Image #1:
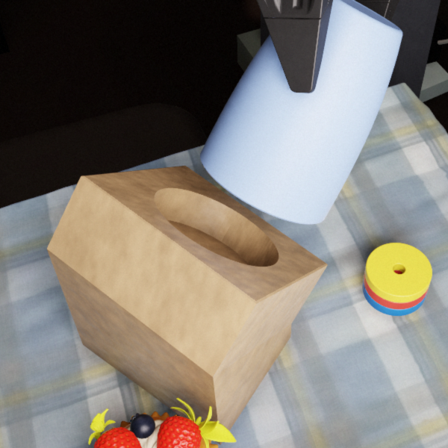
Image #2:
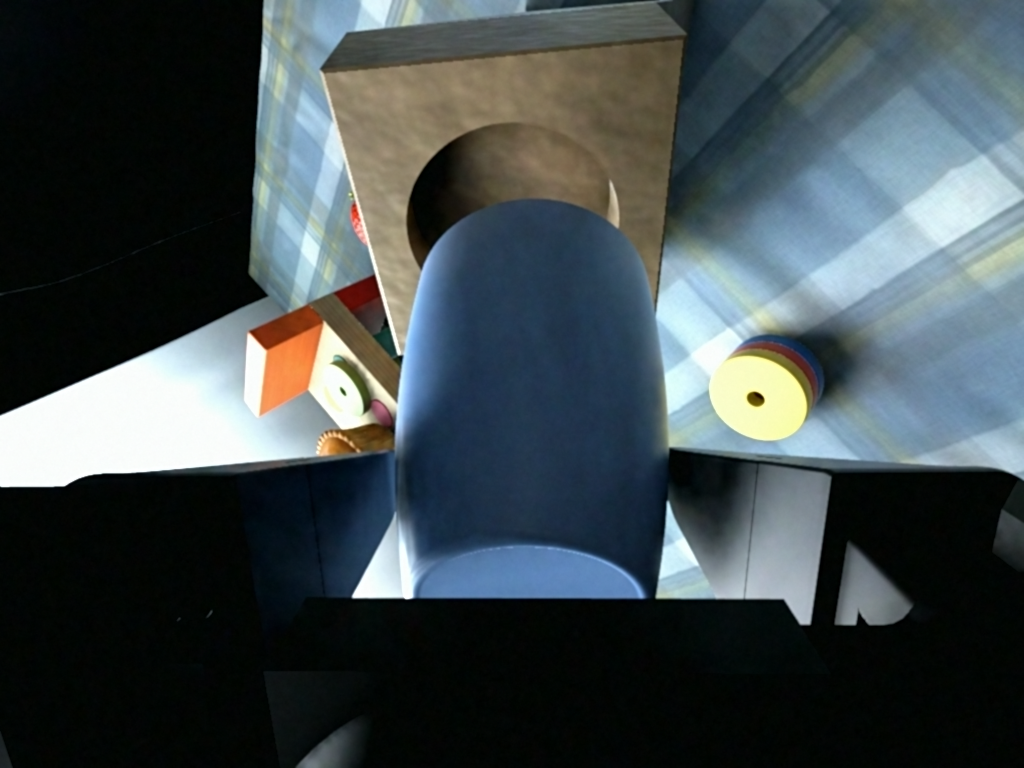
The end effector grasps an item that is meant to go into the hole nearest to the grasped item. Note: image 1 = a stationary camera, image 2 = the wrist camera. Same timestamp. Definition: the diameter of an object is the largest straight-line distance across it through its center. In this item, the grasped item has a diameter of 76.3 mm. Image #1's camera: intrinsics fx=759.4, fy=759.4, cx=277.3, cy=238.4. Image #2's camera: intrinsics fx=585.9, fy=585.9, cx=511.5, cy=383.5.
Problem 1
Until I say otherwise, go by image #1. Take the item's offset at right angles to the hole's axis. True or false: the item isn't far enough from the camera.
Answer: False
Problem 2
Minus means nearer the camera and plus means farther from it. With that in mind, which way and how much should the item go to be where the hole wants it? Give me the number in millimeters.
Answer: -1.9 mm
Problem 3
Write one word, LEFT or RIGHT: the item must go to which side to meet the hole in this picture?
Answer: LEFT
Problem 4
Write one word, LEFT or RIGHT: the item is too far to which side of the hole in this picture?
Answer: RIGHT
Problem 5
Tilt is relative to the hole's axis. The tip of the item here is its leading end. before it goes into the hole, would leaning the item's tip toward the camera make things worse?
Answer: no
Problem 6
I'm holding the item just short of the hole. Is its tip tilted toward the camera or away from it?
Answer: Away from the camera.
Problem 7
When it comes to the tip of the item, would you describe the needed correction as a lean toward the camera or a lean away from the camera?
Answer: Toward
